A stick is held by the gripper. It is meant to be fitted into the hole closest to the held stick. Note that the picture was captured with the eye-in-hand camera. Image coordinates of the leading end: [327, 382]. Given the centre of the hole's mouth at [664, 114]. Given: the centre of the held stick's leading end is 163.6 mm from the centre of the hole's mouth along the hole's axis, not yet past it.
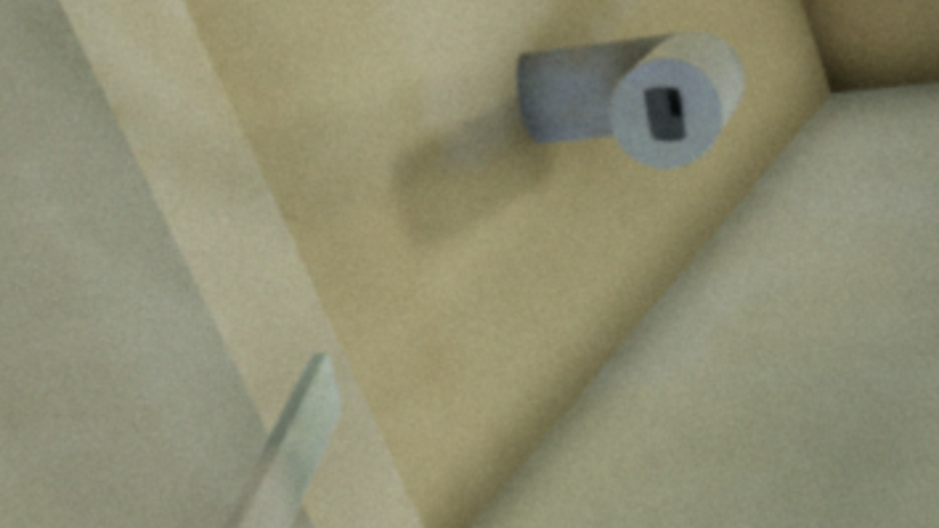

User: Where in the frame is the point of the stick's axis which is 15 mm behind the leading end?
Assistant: [283, 458]

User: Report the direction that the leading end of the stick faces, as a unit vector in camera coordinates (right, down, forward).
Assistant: [0.22, -0.27, 0.94]

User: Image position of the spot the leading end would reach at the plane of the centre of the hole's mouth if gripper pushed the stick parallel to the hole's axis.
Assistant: [634, 91]

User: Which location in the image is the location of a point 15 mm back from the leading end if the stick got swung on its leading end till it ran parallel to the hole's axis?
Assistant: [261, 444]

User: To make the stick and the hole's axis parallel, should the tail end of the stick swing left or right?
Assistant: Left

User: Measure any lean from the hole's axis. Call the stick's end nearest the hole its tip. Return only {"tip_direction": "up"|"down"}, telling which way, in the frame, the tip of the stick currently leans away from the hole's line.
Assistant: {"tip_direction": "up"}

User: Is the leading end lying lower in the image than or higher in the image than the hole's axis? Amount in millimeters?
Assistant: 3.2 mm higher

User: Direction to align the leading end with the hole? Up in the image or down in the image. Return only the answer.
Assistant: Down
